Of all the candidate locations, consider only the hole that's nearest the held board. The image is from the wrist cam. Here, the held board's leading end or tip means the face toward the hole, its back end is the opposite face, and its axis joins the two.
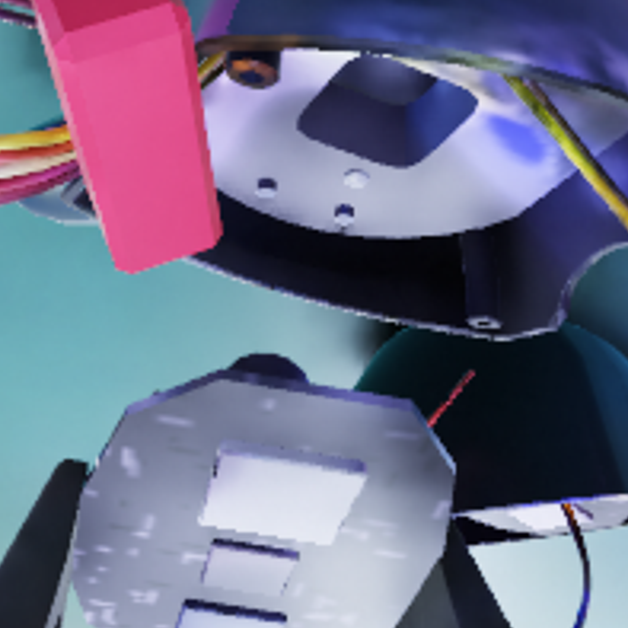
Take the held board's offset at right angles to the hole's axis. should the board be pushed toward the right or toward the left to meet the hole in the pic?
toward the right

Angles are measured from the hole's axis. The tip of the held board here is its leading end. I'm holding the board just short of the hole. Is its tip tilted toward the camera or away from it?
Away from the camera.

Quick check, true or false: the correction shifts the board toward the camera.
True

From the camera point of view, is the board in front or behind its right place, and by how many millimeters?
Behind, 11.3 mm
